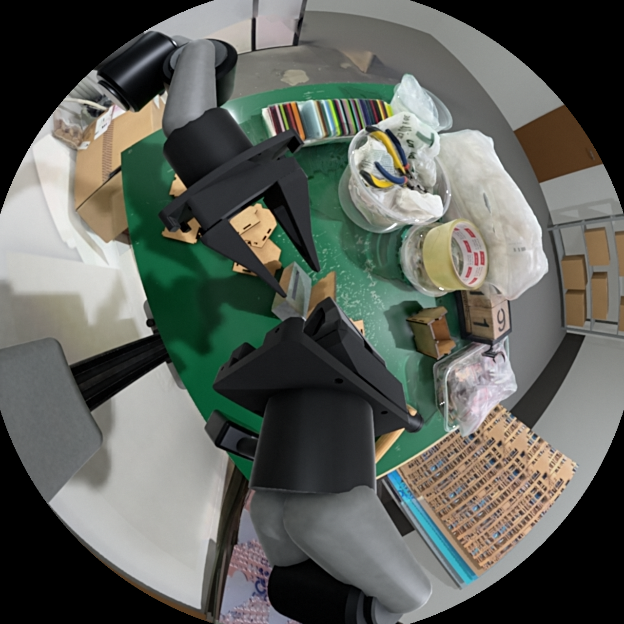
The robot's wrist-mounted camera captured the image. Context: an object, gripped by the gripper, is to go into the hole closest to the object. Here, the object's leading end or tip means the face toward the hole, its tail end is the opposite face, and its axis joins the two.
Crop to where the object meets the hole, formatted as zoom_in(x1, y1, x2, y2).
zoom_in(250, 240, 390, 380)
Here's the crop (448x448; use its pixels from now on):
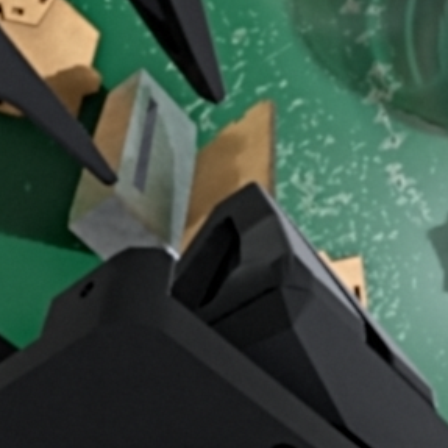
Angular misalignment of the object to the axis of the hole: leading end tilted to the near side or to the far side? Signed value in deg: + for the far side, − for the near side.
+7
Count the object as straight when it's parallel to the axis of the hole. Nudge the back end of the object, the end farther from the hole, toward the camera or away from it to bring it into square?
Away from it
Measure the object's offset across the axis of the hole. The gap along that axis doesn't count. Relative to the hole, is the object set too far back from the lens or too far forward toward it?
Too far forward toward the lens, 17.1 mm.
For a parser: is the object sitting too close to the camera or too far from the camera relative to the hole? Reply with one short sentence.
It is too close to the camera.
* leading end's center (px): [191, 204]
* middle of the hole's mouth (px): [147, 139]
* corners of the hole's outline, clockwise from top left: [150, 95], [158, 104], [143, 195], [132, 184]
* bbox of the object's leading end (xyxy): [178, 152, 202, 268]
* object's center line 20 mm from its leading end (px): [242, 169]
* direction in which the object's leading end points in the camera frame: [-0.73, 0.48, 0.49]
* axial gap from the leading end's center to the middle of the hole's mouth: 6.5 mm
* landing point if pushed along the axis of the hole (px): [174, 215]
